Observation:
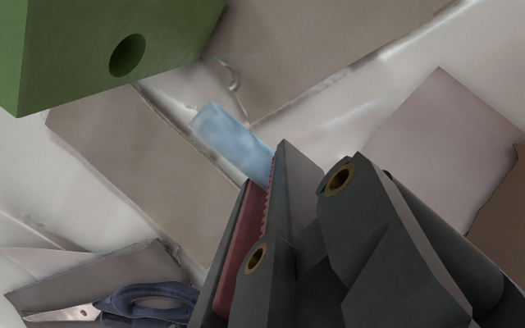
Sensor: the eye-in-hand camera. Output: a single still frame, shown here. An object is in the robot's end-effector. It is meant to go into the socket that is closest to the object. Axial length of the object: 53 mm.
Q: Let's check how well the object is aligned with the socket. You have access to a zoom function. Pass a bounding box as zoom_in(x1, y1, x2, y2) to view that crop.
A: zoom_in(80, 0, 340, 260)
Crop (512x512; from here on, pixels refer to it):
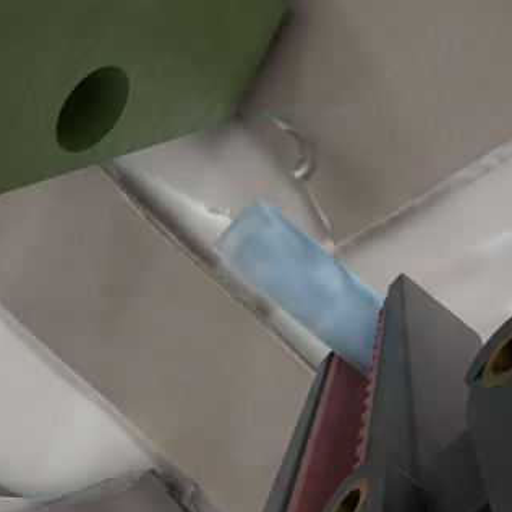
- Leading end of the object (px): (232, 222)
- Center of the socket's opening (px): (94, 110)
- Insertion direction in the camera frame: [-0.79, -0.62, -0.02]
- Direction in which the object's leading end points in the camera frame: [-0.76, -0.63, -0.15]
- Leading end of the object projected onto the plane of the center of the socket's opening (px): (79, 102)
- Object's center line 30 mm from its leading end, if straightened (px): (346, 311)
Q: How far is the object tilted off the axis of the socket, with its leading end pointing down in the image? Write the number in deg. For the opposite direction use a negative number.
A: -1
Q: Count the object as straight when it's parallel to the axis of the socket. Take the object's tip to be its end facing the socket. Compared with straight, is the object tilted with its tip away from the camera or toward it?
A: It's tilted with its tip toward the camera.
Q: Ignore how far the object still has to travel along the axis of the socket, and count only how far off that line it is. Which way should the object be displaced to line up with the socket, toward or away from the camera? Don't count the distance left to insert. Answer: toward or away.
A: away
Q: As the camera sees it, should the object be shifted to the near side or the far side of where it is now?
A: the far side
